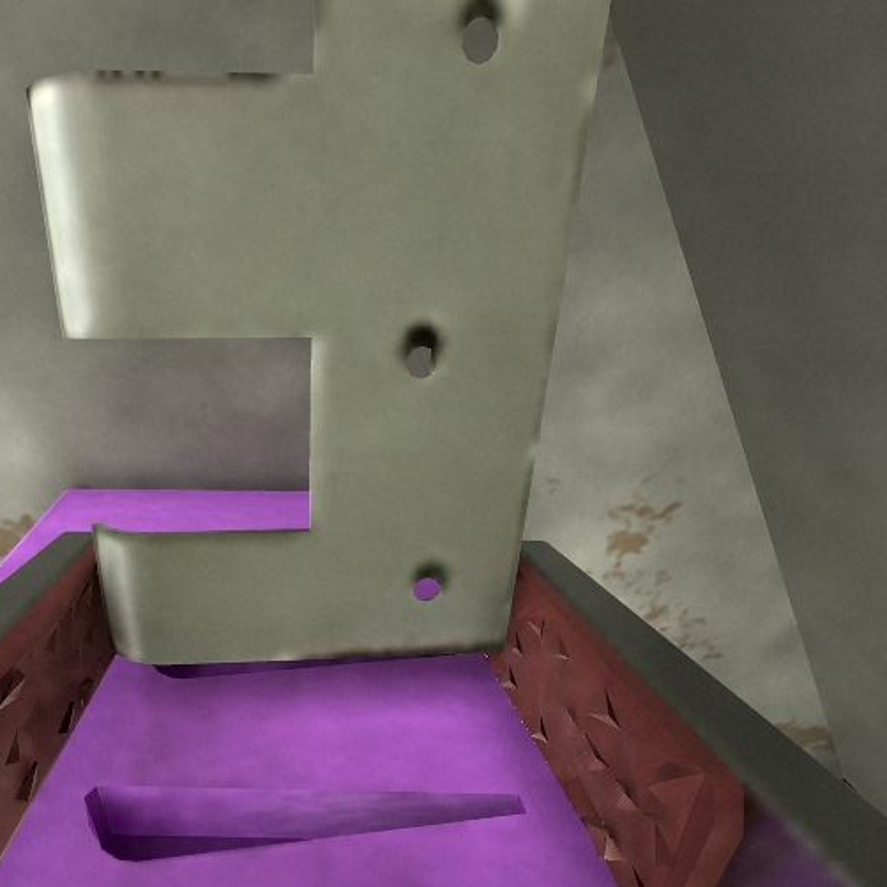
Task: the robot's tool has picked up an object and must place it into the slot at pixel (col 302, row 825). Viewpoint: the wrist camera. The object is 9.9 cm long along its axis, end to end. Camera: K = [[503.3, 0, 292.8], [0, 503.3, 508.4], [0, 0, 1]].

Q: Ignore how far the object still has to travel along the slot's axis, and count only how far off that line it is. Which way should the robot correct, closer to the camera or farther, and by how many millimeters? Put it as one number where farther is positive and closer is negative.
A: -12.6 mm

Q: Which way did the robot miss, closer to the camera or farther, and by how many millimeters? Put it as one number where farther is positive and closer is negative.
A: +12.6 mm

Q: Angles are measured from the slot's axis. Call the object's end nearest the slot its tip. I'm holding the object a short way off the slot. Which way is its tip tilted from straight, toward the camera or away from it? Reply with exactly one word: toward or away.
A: toward

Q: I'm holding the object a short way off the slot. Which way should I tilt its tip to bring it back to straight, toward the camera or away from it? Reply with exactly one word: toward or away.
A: away

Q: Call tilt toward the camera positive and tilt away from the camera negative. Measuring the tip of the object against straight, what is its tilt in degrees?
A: +9.6°
